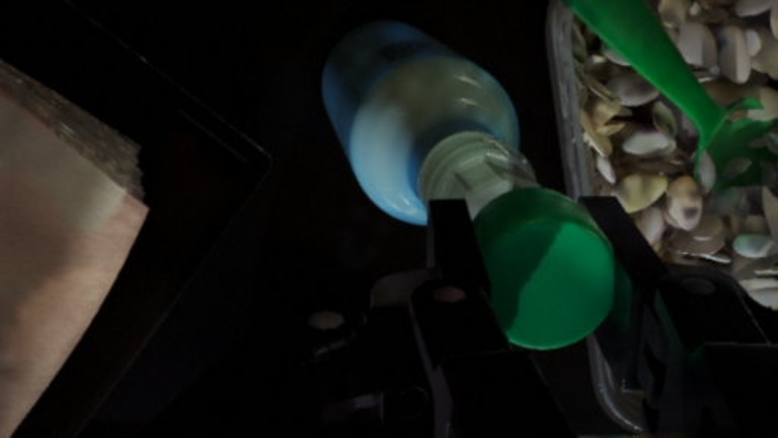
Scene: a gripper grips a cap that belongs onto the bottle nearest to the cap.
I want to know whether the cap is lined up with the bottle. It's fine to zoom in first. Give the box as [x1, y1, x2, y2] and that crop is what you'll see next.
[410, 130, 620, 340]
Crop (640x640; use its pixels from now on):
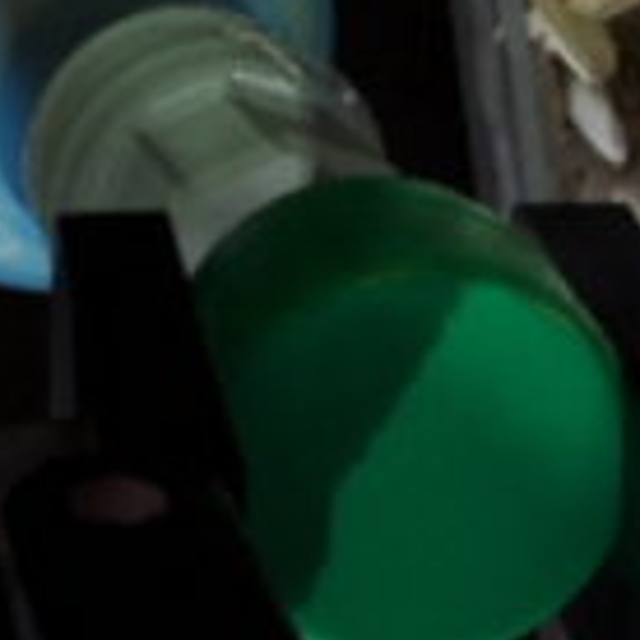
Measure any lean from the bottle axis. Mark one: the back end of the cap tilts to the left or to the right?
left
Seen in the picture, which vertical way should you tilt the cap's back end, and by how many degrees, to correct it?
Down, 2.4°
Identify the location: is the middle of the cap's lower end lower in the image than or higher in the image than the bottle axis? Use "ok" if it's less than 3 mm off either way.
ok
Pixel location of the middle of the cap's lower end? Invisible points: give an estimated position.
(360, 365)
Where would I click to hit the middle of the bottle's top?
(285, 281)
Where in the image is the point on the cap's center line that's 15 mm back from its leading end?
(409, 450)
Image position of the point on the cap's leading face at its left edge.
(161, 369)
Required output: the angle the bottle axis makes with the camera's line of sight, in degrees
25.6°
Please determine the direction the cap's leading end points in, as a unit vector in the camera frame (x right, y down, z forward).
[-0.03, -0.29, 0.96]
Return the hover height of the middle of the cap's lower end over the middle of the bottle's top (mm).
12.6 mm
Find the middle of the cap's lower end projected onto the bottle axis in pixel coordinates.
(343, 346)
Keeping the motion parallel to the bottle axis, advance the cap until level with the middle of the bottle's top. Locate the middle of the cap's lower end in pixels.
(302, 299)
